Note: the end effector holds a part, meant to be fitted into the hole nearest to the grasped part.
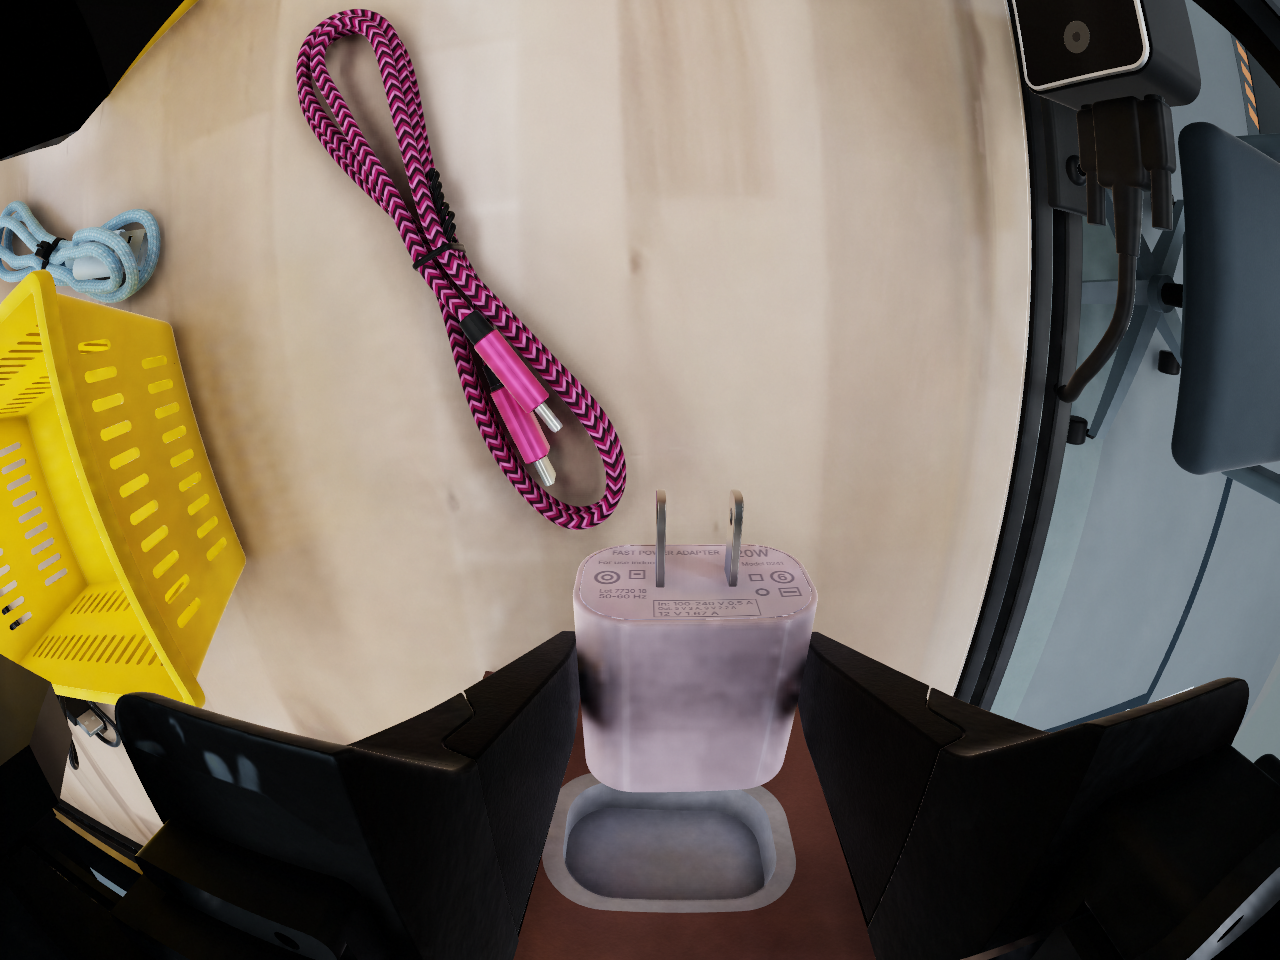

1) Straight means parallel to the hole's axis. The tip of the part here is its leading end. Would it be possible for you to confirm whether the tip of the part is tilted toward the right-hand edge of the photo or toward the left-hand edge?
It is tilted toward the right-hand edge.
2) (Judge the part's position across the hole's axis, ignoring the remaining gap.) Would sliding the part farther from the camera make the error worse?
Yes
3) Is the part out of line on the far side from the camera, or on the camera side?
On the far side from the camera, 12 mm.
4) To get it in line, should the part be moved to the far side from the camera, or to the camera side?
To the camera side, 12 mm.
